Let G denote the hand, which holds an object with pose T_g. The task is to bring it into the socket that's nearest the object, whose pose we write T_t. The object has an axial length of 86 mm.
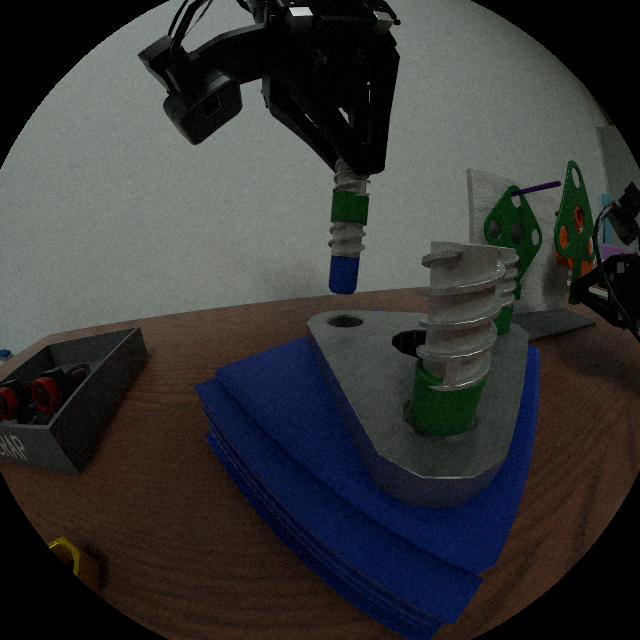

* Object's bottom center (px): (341, 292)
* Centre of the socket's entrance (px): (346, 320)
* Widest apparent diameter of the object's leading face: 25 px
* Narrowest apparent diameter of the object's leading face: 4 px
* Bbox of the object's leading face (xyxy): [329, 290, 354, 295]
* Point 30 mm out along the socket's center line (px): (344, 270)
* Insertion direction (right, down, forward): [0.05, 0.95, 0.32]
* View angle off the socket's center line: 71°
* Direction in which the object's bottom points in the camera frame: [-0.08, 0.95, 0.29]
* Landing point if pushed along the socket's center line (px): (342, 322)
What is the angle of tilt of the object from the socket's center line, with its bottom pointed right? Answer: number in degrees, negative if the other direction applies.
-8
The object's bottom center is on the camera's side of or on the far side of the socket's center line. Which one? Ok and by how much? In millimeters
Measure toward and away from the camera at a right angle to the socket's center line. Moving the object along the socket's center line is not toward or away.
Camera's side, 3 mm
